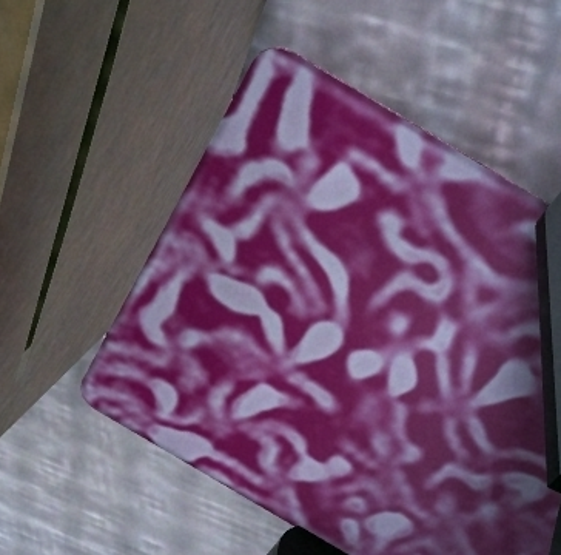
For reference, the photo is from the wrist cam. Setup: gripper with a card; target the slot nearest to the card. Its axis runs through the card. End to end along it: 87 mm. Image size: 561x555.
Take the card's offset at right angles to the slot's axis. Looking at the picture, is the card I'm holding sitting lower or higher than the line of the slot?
lower
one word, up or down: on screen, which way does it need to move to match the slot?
up
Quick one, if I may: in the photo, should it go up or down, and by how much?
Up, 3.9 mm
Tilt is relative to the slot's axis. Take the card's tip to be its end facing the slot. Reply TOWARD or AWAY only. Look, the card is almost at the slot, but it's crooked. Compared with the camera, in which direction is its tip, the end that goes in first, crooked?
TOWARD
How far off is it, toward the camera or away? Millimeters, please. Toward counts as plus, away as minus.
-6.6 mm
